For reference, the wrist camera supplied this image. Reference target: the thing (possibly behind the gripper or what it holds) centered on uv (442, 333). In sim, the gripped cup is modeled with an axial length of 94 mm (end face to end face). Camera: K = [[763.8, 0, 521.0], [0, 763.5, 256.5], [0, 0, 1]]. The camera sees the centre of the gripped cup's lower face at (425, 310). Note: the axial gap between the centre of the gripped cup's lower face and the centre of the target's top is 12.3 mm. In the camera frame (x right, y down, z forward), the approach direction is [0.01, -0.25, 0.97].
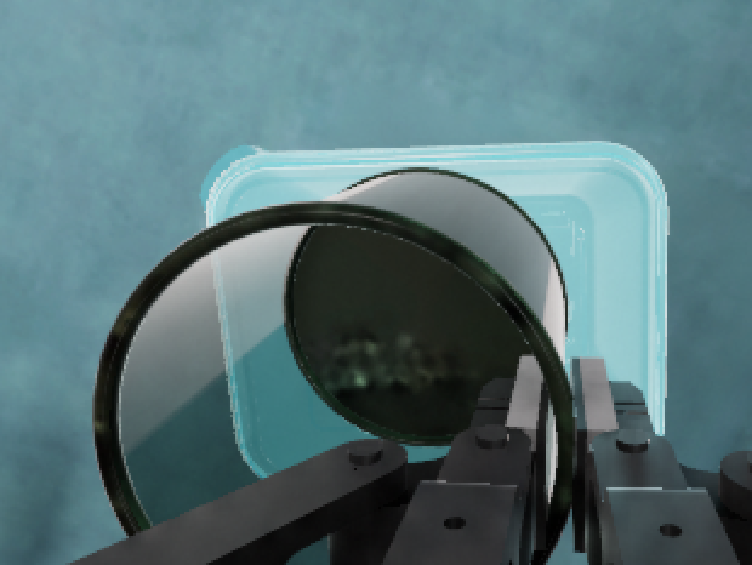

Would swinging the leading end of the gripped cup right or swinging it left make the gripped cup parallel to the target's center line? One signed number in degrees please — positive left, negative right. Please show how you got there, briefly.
Leading end at (425, 310)
50 mm back along its center line: (385, 367)
If it were straight, that would be at (398, 376)
The difference has a component of 15.1 px left
At about 4.28 px/mm, that's 15.1 / 4.28 = 3.5 mm
Its tail end leans asin(3.5 / 50) = 4° that way, so its leading end points right
Answer: 4
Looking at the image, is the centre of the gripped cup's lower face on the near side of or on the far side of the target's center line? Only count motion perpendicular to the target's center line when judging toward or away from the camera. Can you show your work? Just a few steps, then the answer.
Leading end at (425, 310), target at (442, 333)
Gap along the axis ≈ 12.3 mm
Pushed straight on, it lands at (430, 297)
Its miss has a component of 29.4 px to the near side
Scale that way ≈ 2.99 px/mm
Offset = 29.4 / 2.99 = 9.8 mm
Answer: Near side
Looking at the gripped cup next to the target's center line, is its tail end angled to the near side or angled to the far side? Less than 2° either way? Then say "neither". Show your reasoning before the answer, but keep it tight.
Leading end at (425, 310)
50 mm back along its center line: (385, 367)
If it were straight, that would be at (398, 376)
The difference has a component of 4.5 px to the near side
At about 3.94 px/mm, that's 4.5 / 3.94 = 1.1 mm
Its tail end leans asin(1.1 / 50) = 1° that way, so its leading end points to the far side
Answer: neither
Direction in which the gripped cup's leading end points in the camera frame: [0.06, -0.20, 0.98]
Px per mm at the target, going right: 3.1
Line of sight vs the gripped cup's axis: 19°
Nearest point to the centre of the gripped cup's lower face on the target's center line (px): (438, 347)
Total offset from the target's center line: 12.3 mm
